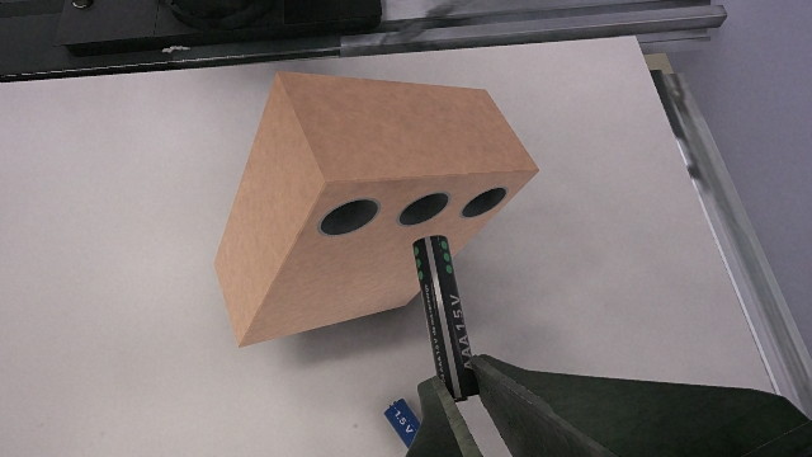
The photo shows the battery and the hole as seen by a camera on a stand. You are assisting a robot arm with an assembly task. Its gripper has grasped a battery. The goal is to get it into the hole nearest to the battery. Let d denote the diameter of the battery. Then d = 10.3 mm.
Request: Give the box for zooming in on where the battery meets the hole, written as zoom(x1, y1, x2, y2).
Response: zoom(320, 130, 540, 350)
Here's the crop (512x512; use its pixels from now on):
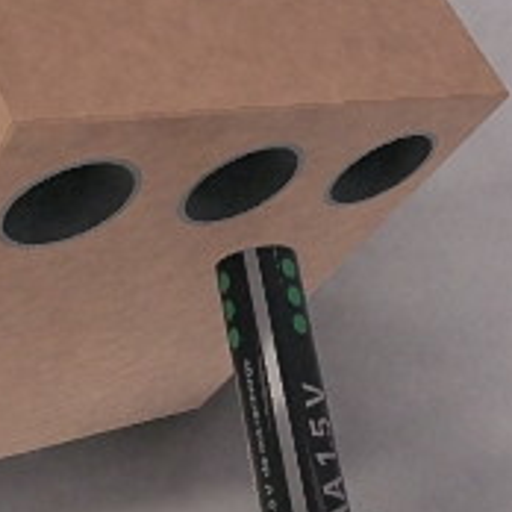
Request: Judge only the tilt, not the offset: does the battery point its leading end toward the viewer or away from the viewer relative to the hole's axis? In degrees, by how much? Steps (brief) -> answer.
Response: If it were straight, the battery would be seen about 69° from end-on
It's seen about 73° from end-on
Its back end leans 73 - 69 = 4° away from the viewer, so its leading end points toward the viewer
Final answer: 4 degrees toward
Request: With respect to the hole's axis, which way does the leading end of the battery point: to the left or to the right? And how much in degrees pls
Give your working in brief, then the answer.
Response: Leading end at (255, 256)
20 mm back along its center line: (286, 415)
If it were straight, that would be at (328, 399)
The difference has a component of 45.4 px to the left
At about 8.52 px/mm, that's 45.4 / 8.52 = 5.3 mm
Its back end leans asin(5.3 / 20) = 15° that way, so its leading end points to the right
Final answer: 15 degrees right
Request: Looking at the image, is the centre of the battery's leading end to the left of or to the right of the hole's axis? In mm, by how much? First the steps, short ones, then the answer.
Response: Leading end at (255, 256), hole at (241, 186)
Gap along the axis ≈ 10.0 mm
Pushed straight in, it lands at (221, 190)
Its miss has a component of 20.5 px to the left
Scale that way ≈ 7.82 px/mm
Offset = 20.5 / 7.82 = 2.6 mm
Final answer: 2.6 mm left
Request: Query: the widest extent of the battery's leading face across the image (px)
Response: 83
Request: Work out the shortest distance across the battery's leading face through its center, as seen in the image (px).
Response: 24
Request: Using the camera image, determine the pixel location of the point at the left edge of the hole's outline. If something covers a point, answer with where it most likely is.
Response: (186, 215)
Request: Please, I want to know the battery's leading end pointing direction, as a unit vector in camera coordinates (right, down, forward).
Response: [-0.17, -0.93, 0.32]
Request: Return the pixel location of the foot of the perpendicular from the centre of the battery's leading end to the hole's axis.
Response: (275, 250)
